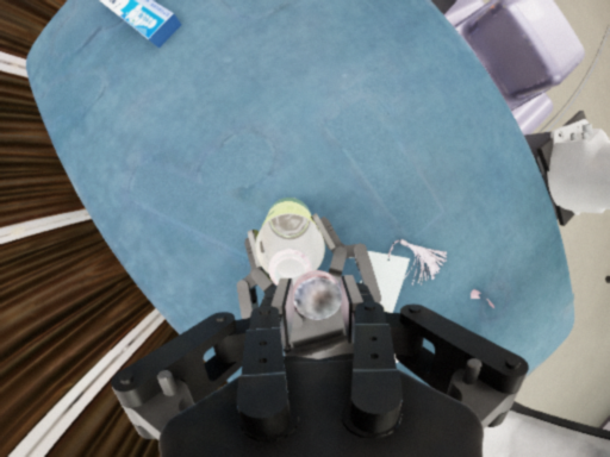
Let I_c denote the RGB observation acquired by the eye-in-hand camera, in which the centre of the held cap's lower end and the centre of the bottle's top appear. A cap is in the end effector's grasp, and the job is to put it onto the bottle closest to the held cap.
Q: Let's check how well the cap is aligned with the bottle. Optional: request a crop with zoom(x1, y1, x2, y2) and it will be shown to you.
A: zoom(230, 170, 390, 330)
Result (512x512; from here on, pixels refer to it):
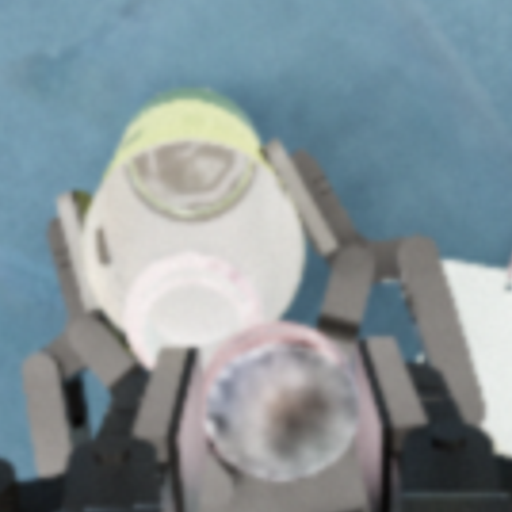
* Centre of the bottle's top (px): [193, 332]
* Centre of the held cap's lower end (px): [278, 394]
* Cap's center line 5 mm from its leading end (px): [278, 405]
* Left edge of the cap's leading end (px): [200, 389]
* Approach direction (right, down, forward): [0.01, -0.18, 0.98]
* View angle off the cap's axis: 25°
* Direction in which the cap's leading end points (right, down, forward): [0.03, -0.20, 0.98]
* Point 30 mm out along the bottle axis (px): [183, 388]
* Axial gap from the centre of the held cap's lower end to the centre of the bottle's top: 30.1 mm
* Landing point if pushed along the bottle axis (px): [273, 337]
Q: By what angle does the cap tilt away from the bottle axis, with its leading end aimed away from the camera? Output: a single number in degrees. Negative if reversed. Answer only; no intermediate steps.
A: -1
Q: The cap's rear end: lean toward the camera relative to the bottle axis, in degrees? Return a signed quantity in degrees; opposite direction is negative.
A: -1
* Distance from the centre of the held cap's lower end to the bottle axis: 17.2 mm
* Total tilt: 2°
